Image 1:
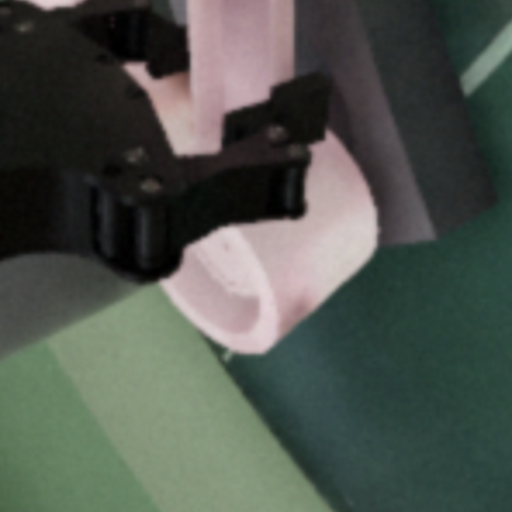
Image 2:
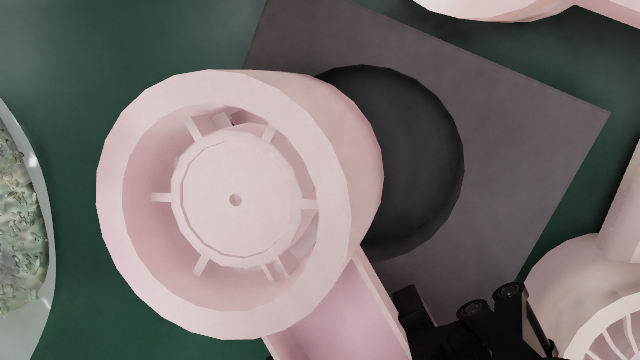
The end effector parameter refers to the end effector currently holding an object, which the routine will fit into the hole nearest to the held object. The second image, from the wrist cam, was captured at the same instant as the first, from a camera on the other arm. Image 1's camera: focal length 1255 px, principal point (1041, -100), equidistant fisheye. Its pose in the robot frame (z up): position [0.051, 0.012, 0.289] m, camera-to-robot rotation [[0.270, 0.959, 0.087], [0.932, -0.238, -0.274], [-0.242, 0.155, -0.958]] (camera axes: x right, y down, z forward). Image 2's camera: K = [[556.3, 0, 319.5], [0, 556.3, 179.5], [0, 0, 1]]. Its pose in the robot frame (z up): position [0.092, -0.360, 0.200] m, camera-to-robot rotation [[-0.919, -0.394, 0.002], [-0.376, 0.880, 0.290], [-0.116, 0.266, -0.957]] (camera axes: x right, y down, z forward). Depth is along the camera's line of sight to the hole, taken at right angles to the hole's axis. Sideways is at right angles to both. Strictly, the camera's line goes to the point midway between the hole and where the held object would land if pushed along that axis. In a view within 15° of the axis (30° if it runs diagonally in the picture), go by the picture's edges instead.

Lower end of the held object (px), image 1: (304, 186)
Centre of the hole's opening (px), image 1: (285, 118)
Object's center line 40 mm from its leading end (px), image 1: (219, 251)
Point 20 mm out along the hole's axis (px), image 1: (239, 137)
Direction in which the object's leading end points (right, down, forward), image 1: [0.21, -0.31, 0.93]
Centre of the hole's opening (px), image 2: (360, 168)
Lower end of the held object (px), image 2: (284, 173)
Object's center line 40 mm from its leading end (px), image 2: (230, 202)
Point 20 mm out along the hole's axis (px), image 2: (356, 186)
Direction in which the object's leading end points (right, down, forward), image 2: [0.26, -0.18, 0.95]
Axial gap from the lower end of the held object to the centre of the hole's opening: 8.3 mm
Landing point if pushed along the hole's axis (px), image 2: (289, 166)
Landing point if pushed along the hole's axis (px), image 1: (322, 177)

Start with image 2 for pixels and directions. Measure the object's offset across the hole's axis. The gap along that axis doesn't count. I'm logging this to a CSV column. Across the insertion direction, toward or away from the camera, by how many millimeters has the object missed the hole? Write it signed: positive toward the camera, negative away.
-8.7

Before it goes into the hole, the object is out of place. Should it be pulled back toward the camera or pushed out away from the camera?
Pulled back

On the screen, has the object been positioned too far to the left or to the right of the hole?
It has been positioned too far to the left.

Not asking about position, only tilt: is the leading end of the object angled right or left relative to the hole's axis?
Right

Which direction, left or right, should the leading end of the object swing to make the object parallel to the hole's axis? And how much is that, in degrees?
Left, 9°
